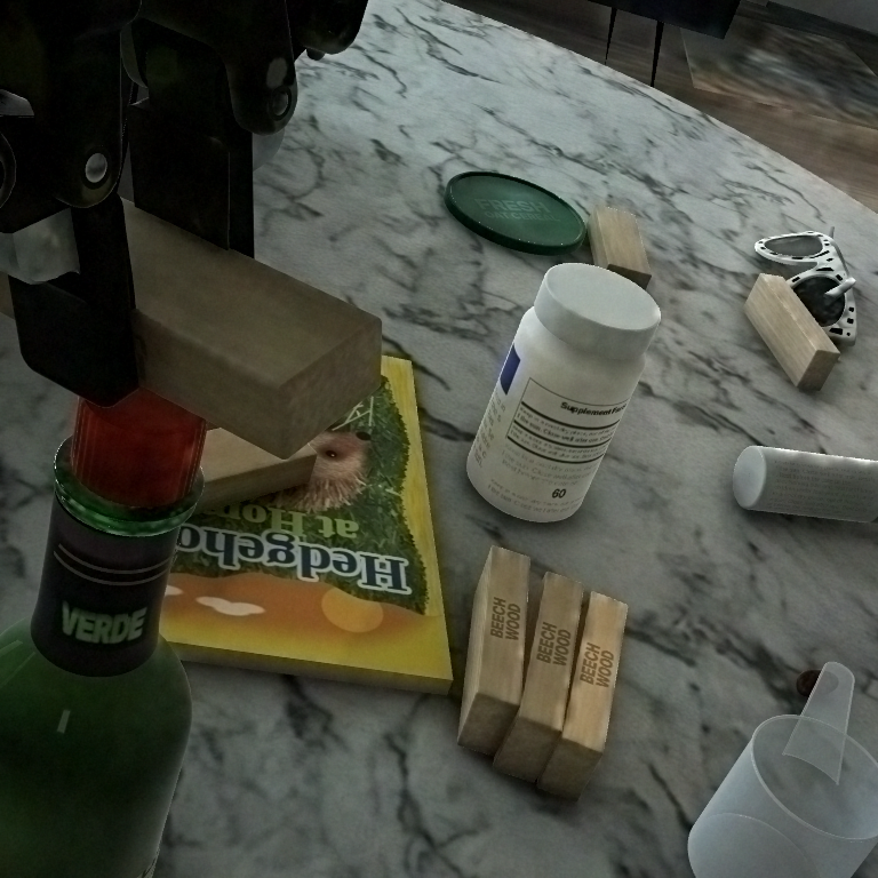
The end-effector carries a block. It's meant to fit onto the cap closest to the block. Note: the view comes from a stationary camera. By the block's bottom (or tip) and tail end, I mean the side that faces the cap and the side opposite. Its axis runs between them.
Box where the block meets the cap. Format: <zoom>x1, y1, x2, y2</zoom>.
<zoom>0, 140, 500, 640</zoom>
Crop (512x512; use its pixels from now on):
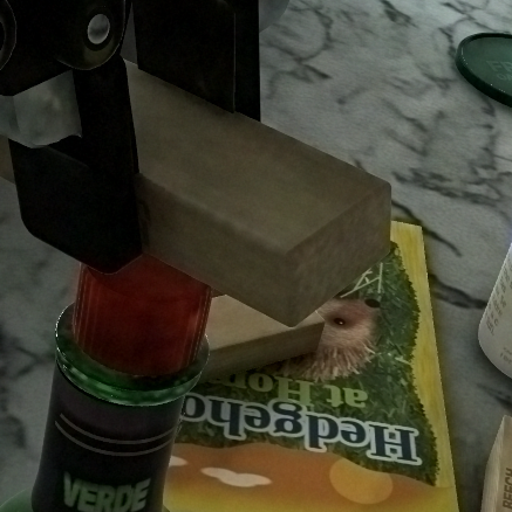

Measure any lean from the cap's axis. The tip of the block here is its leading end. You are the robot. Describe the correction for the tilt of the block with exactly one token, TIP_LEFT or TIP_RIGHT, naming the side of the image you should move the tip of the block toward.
TIP_LEFT

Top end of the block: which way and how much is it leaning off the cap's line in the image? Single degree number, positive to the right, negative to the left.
-12°

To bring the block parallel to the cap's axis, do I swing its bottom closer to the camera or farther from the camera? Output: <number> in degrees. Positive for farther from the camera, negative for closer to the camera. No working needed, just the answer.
-3

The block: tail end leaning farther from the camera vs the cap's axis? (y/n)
no
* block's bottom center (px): (164,205)
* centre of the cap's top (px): (150,260)
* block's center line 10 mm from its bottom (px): (160,155)
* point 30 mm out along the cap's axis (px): (180,111)
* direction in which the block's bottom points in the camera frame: [-0.08, 0.77, 0.64]
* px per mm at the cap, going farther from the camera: 3.4
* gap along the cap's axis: 0.012 m
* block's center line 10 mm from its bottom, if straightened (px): (174,155)
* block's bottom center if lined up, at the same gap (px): (161,204)
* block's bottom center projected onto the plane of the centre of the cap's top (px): (152,261)
